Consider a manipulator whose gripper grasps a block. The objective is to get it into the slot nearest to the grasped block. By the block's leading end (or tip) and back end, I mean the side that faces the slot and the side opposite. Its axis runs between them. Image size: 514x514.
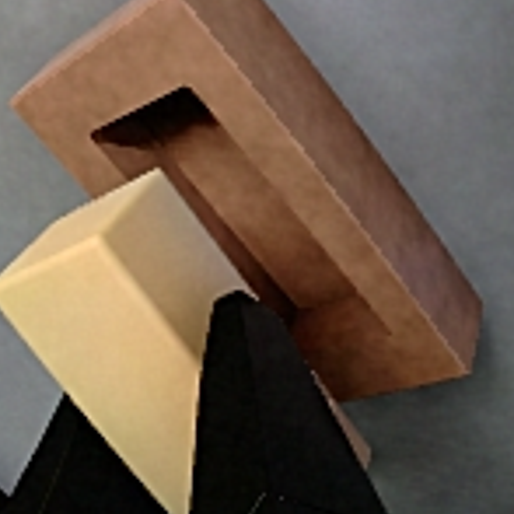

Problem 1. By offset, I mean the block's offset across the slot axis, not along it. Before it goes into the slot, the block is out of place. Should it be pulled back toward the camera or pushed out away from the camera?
Pushed out
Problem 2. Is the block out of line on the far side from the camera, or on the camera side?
On the camera side, 4.0 mm.
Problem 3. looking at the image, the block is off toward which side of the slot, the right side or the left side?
the right side
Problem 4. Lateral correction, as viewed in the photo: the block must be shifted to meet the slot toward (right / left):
Left
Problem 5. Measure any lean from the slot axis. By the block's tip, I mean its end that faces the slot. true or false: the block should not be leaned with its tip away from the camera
true
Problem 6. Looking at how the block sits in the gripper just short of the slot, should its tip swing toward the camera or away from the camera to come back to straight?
Its tip should swing 14° toward the camera.
